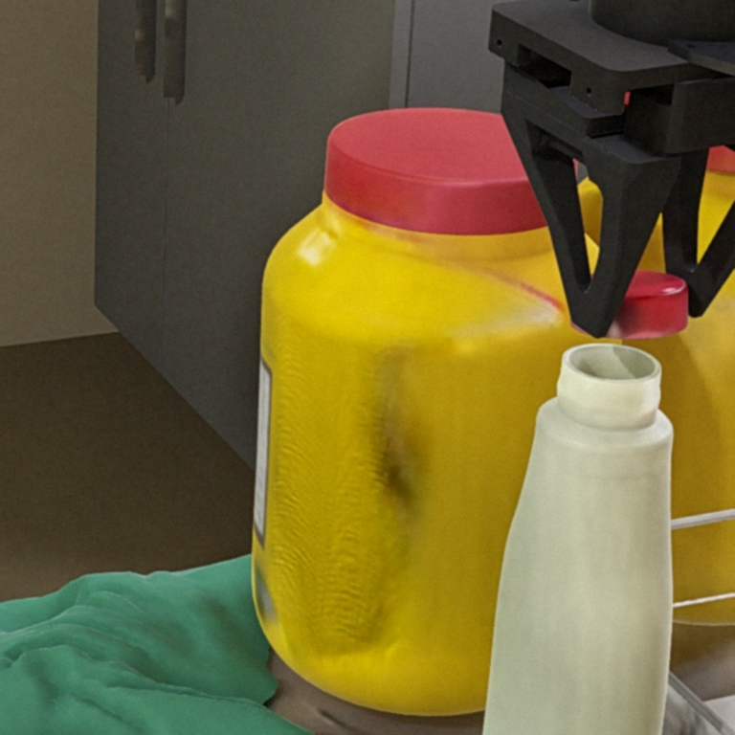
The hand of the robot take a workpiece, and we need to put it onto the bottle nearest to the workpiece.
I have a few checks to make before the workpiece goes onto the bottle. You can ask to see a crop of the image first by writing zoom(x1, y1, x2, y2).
zoom(500, 240, 700, 440)
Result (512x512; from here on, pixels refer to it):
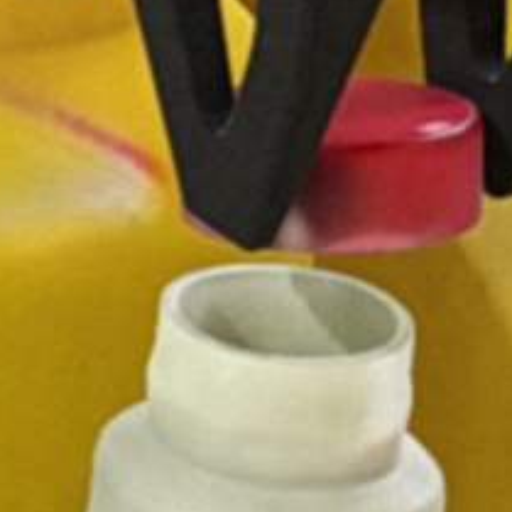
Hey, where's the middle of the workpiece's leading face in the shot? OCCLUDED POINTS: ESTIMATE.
(331, 213)
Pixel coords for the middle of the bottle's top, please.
(287, 311)
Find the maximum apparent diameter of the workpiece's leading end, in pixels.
300 px
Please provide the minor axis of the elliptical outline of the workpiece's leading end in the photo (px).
81 px
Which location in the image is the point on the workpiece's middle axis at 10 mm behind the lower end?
(331, 137)
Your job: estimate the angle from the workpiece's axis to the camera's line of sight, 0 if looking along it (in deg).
74 degrees
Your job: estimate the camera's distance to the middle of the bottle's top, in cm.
74.0 cm
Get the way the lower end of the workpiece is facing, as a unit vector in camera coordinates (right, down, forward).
[0.03, 0.96, 0.29]
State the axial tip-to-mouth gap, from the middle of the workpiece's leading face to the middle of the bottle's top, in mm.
16.3 mm
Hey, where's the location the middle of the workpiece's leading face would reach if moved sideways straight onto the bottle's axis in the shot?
(301, 195)
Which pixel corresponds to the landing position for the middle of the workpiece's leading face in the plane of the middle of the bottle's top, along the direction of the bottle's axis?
(317, 330)
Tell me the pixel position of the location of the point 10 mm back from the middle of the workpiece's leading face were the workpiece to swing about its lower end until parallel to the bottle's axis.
(339, 140)
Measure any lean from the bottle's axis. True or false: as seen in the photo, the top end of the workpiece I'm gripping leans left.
True
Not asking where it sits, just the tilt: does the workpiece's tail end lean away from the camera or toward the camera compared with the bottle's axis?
away
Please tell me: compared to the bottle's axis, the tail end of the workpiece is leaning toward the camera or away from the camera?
away
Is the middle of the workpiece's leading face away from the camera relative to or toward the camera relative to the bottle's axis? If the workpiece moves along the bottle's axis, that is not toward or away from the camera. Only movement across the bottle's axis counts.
toward
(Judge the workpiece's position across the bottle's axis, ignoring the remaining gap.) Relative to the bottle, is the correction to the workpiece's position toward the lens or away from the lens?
Away from the lens
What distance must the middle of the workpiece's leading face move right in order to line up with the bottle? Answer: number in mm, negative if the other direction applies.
-4.1
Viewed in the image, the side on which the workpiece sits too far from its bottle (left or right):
Right
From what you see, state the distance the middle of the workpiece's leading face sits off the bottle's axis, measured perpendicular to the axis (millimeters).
6.5 mm
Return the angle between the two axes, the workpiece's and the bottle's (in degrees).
8 degrees
